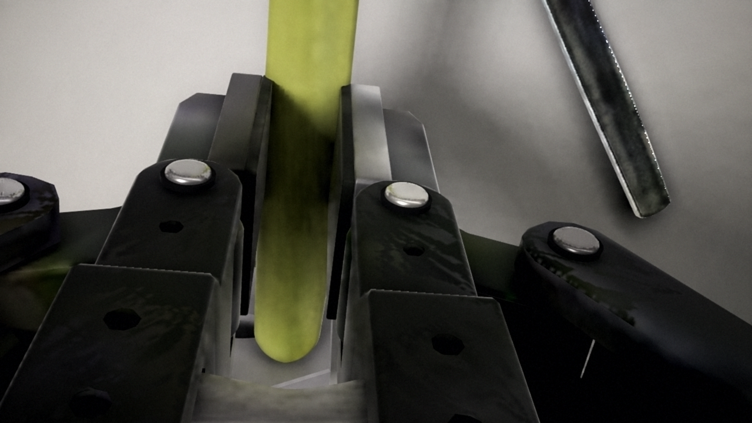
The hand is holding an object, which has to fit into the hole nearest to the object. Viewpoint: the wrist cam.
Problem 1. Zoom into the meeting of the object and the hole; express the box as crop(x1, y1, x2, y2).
crop(150, 73, 500, 423)
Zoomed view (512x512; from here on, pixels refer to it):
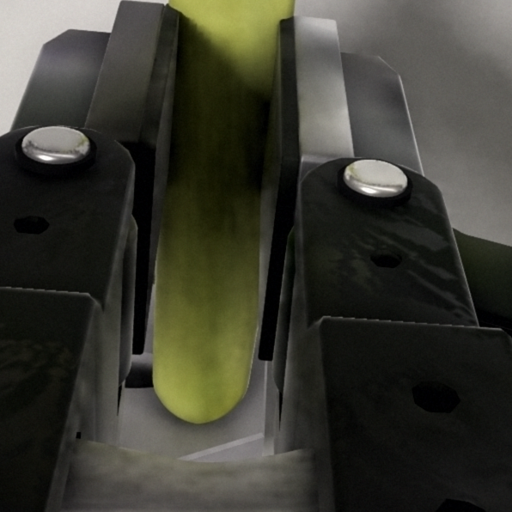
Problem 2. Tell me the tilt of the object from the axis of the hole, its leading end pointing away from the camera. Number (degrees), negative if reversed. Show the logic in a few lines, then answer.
If it were straight, the object would be seen about 49° from end-on
It's seen about 48° from end-on
Its tail end leans 49 - 48 = 1° towards the camera, so its leading end points away from the camera
So: 1
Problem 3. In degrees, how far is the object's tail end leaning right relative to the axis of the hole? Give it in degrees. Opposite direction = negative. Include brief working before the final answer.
Leading end at (198, 407)
50 mm back along its center line: (225, 75)
If it were straight, that would be at (228, 73)
The difference has a component of 3.1 px left
At about 8.76 px/mm, that's 3.1 / 8.76 = 0.4 mm
Its tail end leans asin(0.4 / 50) = 0° that way
So: 0
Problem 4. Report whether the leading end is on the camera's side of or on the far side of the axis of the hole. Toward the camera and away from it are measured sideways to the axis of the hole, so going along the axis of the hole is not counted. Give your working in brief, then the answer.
Leading end at (198, 407), hole at (131, 369)
Gap along the axis ≈ 0.9 mm
Pushed straight in, it lands at (198, 412)
Its miss has a component of 40.0 px towards the camera
Scale that way ≈ 4.67 px/mm
Offset = 40.0 / 4.67 = 8.6 mm
So: camera's side
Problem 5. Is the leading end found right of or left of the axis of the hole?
right
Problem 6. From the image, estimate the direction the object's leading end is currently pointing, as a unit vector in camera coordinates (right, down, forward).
[-0.12, 0.85, 0.51]
